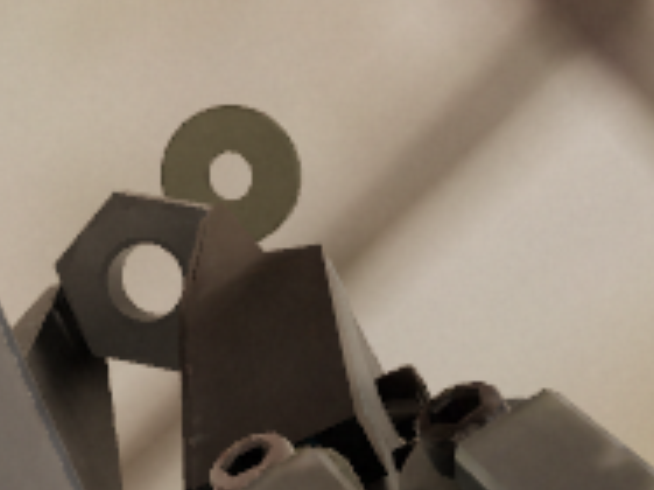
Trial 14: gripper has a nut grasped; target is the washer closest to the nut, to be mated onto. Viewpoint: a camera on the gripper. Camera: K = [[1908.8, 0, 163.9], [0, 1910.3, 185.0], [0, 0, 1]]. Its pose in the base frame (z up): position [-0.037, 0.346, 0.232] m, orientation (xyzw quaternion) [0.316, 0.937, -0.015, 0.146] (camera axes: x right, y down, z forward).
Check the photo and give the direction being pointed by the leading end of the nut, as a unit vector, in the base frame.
[0.11, -0.04, -0.99]

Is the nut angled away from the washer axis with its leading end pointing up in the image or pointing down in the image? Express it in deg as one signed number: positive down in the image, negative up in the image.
+2

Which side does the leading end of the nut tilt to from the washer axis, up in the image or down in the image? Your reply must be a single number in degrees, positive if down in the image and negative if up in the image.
+2

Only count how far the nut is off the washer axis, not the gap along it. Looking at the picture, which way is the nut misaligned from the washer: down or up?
Down

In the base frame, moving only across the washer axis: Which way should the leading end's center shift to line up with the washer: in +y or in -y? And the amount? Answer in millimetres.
-y, 7 mm

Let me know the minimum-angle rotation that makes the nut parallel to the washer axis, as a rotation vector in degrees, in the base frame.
[2, 6, 0]

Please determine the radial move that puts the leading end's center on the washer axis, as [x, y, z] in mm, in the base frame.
[-2.8, -7.1, 0.0]

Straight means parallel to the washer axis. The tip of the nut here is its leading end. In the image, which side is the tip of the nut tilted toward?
Left

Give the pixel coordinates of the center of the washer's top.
(228, 176)

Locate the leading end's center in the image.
(159, 276)

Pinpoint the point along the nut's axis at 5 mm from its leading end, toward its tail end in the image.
(149, 280)

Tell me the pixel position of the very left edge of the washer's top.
(159, 175)

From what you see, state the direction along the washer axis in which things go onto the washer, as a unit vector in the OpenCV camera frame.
[0.28, -0.06, 0.96]

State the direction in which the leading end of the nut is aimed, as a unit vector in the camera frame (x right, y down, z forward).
[0.17, -0.02, 0.98]

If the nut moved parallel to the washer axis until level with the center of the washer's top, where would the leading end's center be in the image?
(246, 242)

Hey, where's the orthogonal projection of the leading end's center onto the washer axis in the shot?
(137, 197)

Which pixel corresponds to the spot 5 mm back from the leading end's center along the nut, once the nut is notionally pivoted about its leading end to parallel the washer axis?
(144, 282)
